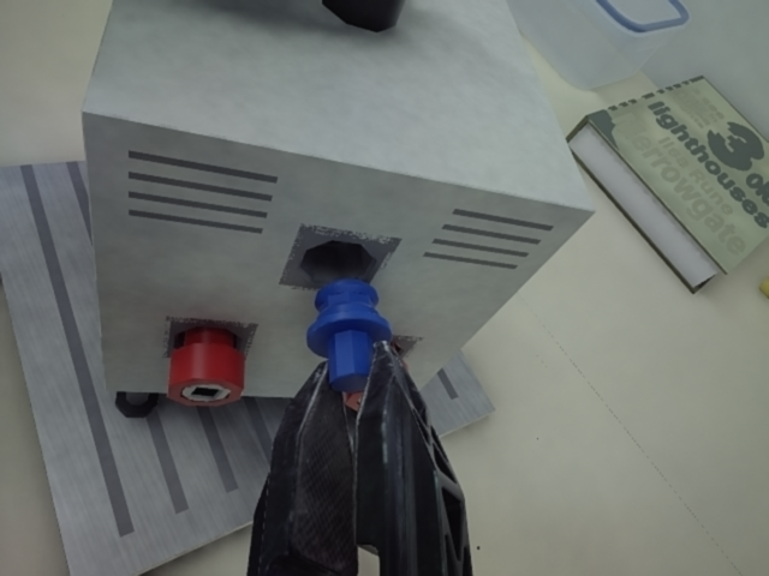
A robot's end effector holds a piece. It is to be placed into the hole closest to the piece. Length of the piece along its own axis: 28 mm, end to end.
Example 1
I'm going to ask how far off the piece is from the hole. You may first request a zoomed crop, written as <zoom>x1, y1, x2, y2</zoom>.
<zoom>200, 190, 440, 430</zoom>
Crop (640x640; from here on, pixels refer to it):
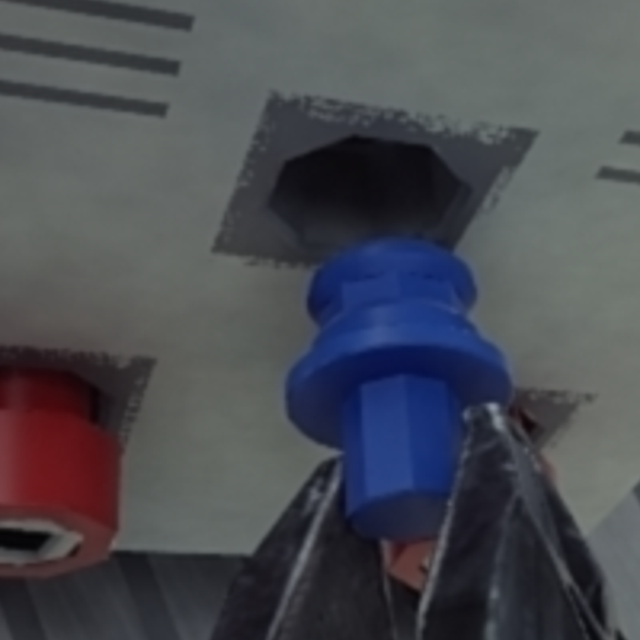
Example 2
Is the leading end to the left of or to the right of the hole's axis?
Right
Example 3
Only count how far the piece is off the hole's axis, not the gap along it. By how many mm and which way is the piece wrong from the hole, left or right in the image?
2.1 mm right
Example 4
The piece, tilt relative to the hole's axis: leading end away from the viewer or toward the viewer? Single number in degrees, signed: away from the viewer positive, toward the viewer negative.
1
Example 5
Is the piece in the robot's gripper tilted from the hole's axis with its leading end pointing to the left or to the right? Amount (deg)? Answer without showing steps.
Right, 1°
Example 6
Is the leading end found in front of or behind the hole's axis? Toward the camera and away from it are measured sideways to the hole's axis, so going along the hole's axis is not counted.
Behind
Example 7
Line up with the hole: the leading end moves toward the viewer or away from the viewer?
Toward
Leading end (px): (390, 277)
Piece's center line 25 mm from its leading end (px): (407, 489)
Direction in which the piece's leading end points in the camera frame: [-0.10, -0.82, 0.56]
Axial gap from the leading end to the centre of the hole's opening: 3.9 mm
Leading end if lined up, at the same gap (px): (366, 231)
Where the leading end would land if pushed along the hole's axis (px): (387, 246)
